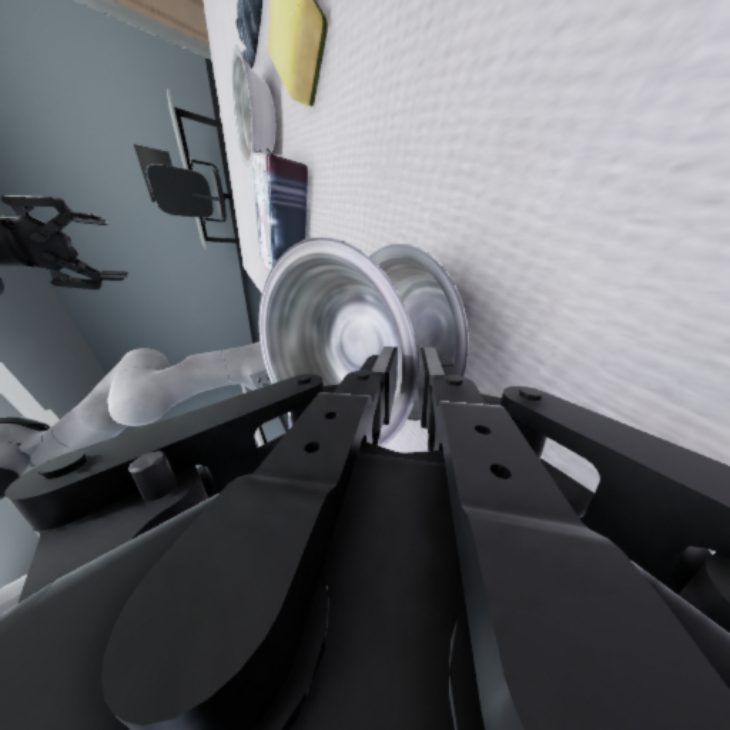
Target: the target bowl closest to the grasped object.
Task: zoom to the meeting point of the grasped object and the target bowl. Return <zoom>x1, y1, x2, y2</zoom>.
<zoom>240, 210, 510, 480</zoom>
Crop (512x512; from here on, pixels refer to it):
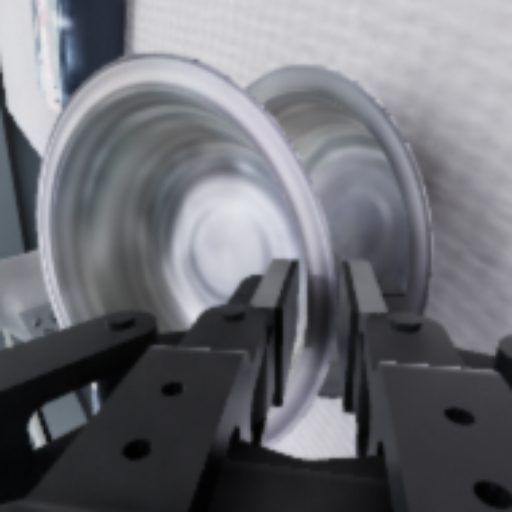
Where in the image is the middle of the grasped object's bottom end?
(229, 255)
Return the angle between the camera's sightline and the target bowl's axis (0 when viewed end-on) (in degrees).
51
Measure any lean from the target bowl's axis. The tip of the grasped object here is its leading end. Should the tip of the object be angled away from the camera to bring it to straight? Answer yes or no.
no
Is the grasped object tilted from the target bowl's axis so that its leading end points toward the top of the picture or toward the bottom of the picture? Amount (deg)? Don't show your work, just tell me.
3° up
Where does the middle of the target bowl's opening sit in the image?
(283, 244)
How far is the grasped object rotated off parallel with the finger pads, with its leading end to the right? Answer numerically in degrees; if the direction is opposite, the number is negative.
24
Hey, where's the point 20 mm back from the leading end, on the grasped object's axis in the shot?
(197, 264)
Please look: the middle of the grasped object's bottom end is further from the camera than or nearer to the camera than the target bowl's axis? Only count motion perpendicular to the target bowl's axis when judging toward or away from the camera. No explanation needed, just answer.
Further
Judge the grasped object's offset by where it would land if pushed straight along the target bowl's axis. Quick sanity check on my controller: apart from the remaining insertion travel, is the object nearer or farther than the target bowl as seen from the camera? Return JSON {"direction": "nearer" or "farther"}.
{"direction": "farther"}
